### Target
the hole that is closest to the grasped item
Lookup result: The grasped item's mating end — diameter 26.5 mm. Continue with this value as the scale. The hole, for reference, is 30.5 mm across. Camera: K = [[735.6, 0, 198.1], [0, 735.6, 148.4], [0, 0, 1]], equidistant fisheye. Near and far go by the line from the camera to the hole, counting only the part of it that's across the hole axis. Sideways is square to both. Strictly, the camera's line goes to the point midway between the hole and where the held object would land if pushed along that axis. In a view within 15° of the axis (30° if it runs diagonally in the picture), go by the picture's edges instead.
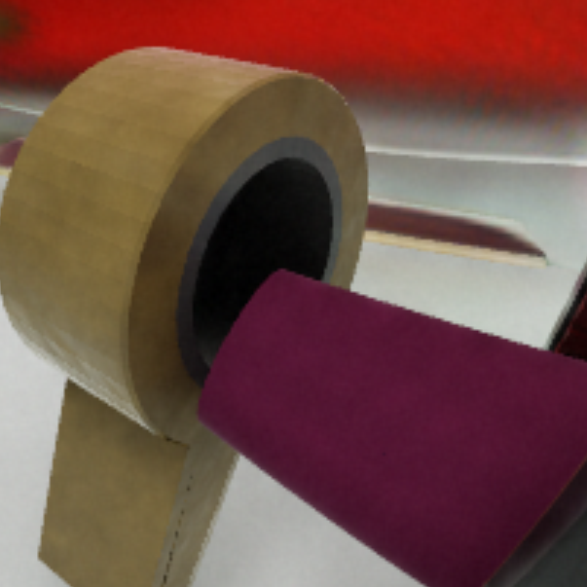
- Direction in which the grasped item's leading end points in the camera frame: [-0.84, -0.38, 0.37]
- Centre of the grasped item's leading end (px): x=244, y=347
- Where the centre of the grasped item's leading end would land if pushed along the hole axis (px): x=217, y=334

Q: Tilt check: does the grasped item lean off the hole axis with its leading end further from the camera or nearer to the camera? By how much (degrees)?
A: 18° nearer

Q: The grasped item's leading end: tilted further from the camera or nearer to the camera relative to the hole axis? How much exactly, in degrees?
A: 18° nearer

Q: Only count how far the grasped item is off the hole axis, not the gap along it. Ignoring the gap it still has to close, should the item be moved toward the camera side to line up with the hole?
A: No

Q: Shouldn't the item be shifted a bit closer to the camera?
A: No
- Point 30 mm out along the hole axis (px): x=478, y=347
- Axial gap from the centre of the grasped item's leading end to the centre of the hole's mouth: 4.3 mm
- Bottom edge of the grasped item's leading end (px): x=202, y=424
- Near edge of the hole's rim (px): x=209, y=237

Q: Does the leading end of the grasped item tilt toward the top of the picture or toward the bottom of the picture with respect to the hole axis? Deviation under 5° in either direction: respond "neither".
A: neither
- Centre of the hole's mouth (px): x=270, y=269
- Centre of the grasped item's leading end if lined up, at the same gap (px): x=296, y=279
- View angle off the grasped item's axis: 78°
